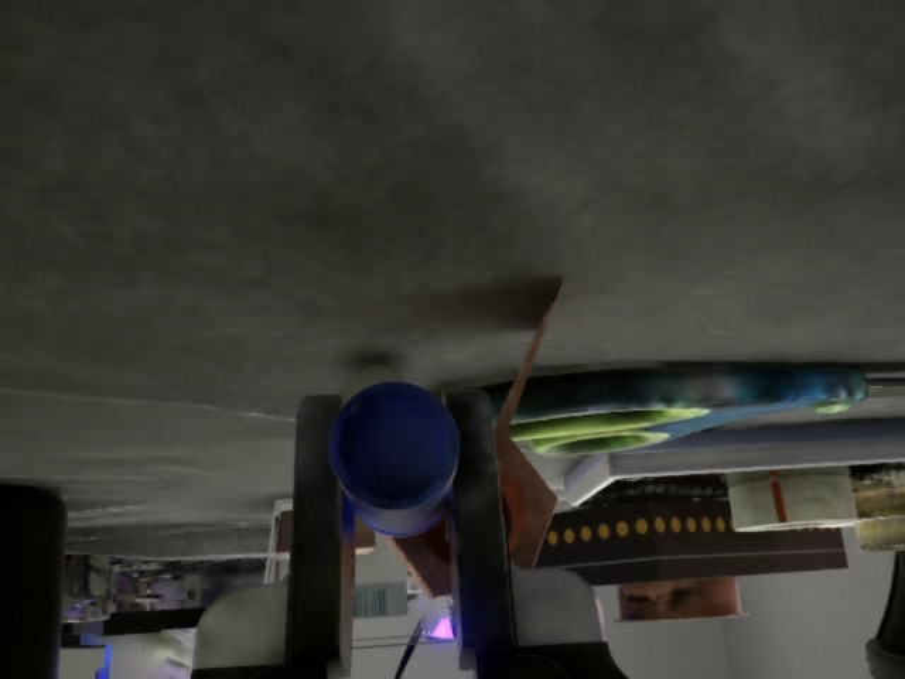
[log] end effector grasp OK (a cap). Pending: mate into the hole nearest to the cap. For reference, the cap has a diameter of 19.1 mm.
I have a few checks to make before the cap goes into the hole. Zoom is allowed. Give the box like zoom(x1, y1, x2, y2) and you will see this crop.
zoom(220, 289, 610, 679)
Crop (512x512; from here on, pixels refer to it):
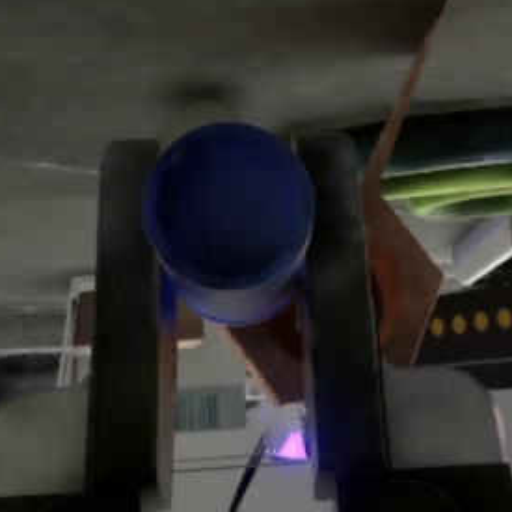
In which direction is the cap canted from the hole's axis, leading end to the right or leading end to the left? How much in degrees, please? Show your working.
Leading end at (237, 252)
30 mm back along its center line: (231, 211)
If it were straight, that would be at (236, 214)
The difference has a component of 5.2 px to the left
At about 9.46 px/mm, that's 5.2 / 9.46 = 0.5 mm
Its tail end leans asin(0.5 / 30) = 1° that way, so its leading end points to the right
So: 1° right
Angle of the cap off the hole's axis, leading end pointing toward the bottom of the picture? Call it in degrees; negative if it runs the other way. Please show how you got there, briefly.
Leading end at (237, 252)
30 mm back along its center line: (231, 211)
If it were straight, that would be at (236, 214)
The difference has a component of 2.2 px toward the top of the picture
At about 9.35 px/mm, that's 2.2 / 9.35 = 0.2 mm
Its tail end leans asin(0.2 / 30) = 0° that way
So: 0
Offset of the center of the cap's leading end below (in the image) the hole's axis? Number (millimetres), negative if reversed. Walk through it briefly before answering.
Leading end at (237, 252), hole at (328, 290)
Gap along the axis ≈ 2.9 mm
Pushed straight in, it lands at (237, 255)
Its miss has a component of 34.3 px toward the top of the picture
Scale that way ≈ 7.51 px/mm
Offset = 34.3 / 7.51 = 4.6 mm
So: -4.6
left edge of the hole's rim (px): (253, 290)
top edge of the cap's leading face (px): (238, 181)
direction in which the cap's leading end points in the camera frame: [-0.04, 0.31, 0.95]
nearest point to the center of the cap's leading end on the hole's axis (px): (330, 288)
